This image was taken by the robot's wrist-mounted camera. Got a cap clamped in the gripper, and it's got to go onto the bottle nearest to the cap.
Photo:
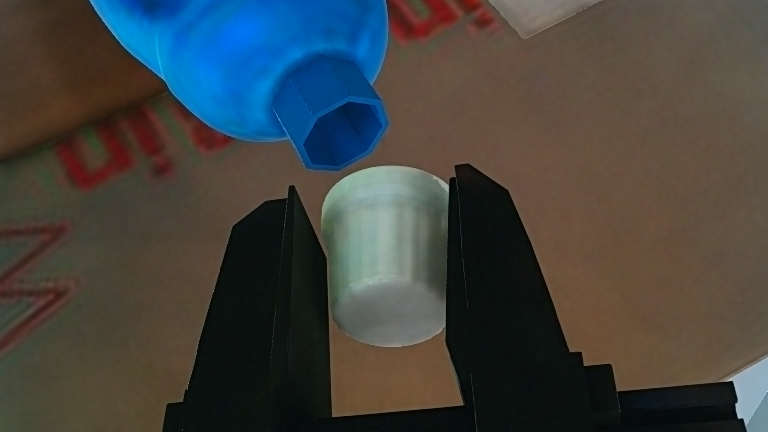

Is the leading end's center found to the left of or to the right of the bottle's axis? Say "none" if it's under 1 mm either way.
none
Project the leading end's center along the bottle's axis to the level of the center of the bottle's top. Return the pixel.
[343, 135]
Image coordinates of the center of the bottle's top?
[343, 134]
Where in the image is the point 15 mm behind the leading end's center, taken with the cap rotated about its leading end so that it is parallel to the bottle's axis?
[430, 271]
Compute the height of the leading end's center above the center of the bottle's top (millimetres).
21.5
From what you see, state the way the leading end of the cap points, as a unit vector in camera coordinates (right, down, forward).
[0.01, -0.75, 0.66]
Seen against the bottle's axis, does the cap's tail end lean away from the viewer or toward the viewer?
Toward
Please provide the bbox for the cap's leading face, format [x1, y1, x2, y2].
[322, 162, 461, 254]
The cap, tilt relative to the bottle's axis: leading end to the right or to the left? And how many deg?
24° right
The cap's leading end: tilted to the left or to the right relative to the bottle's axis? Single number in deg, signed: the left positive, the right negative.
-24
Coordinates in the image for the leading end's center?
[391, 211]
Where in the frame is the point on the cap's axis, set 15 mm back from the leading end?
[391, 275]
